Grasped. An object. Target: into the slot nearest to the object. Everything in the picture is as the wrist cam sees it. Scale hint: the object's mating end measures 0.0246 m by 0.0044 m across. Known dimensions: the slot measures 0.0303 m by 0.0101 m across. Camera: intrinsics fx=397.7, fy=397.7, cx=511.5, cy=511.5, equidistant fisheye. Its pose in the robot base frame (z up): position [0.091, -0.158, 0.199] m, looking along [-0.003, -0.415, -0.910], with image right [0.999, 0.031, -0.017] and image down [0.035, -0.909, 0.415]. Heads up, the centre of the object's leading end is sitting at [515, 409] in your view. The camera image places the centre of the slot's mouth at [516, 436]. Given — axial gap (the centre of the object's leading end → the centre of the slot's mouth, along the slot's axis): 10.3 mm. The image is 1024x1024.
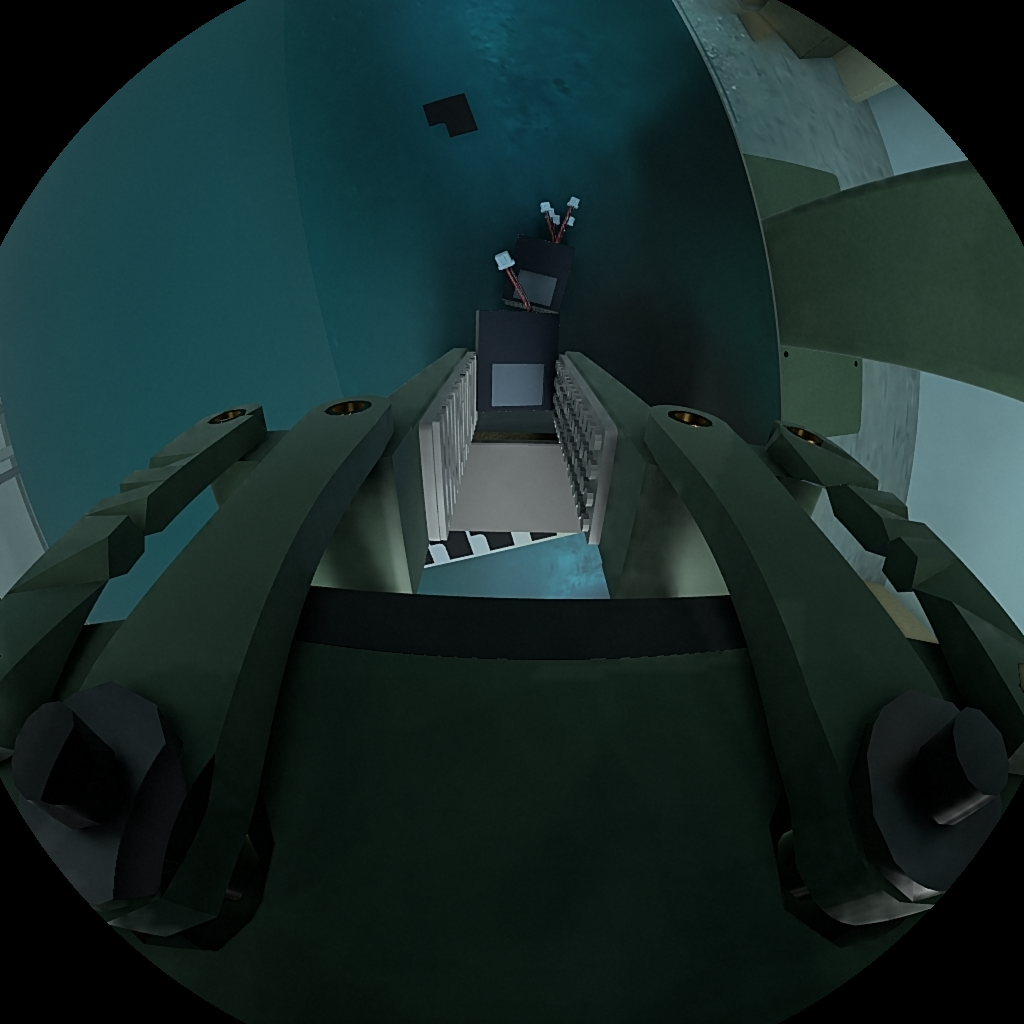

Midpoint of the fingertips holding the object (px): [515, 387]
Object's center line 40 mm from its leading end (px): [519, 280]
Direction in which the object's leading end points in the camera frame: [-0.03, 0.90, 0.44]
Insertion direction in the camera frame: [-0.01, 0.91, 0.41]
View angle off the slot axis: 76.4 degrees
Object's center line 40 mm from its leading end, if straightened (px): [517, 281]
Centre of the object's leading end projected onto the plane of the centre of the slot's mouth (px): [514, 441]
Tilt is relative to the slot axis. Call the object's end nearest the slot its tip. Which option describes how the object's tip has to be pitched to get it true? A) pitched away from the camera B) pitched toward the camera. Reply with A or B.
B
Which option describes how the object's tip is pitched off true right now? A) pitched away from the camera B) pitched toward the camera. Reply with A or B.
A
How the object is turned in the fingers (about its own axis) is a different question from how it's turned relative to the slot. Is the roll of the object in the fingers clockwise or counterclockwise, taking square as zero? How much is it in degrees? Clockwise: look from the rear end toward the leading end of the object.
Counterclockwise, 16.8 degrees
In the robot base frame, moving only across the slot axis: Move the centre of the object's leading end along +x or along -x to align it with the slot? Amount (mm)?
+x, 0.4 mm
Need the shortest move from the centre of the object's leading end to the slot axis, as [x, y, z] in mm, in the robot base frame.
[0.4, 0.0, -7.8]
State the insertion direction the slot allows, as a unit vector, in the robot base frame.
[0.02, -1.00, 0.00]
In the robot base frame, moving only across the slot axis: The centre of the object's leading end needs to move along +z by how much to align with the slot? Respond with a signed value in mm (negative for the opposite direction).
-7.8
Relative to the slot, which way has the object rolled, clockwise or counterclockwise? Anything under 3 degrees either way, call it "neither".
Counterclockwise
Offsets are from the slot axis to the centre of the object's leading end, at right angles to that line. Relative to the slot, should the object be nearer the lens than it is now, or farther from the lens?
Farther
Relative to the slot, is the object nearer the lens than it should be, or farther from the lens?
Nearer
